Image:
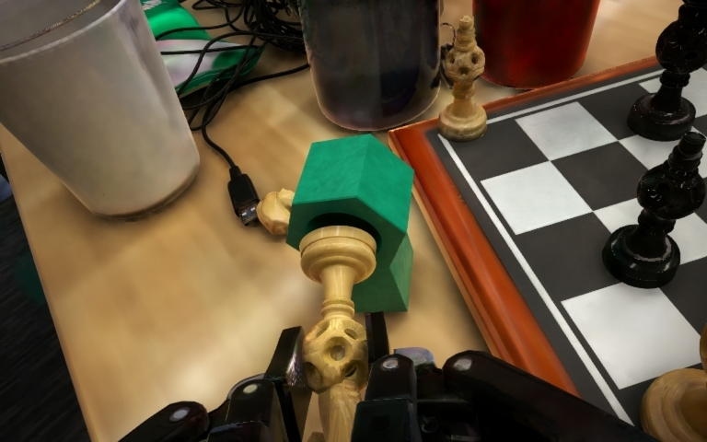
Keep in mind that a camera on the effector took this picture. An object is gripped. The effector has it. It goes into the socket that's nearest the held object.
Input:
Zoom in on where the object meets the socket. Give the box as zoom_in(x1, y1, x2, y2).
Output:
zoom_in(160, 142, 460, 442)
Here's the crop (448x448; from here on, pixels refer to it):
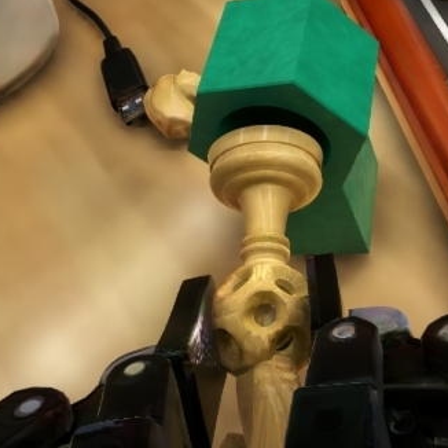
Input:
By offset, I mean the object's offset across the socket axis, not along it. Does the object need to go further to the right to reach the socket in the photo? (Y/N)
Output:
Y
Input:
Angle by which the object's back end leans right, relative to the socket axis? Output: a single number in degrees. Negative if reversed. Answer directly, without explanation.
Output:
12
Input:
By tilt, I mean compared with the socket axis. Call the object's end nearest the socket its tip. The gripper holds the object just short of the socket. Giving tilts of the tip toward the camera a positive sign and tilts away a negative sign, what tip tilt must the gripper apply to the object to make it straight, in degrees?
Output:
-3°
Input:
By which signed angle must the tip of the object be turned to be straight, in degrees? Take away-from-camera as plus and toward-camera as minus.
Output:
+3°
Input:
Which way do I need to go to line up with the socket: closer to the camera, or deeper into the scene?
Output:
Closer to the camera.
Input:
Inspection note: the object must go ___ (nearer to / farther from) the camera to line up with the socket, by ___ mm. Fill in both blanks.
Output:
Nearer to, 2.2 mm
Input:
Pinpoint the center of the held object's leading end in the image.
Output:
(265, 157)
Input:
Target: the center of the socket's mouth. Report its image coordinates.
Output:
(273, 144)
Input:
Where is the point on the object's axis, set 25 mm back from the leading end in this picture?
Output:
(266, 242)
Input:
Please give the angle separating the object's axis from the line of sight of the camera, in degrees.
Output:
57
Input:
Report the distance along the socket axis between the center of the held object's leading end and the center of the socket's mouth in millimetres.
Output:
3.3 mm
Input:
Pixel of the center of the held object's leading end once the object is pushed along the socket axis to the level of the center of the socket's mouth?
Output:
(267, 148)
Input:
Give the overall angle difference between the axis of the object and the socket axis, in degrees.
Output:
12
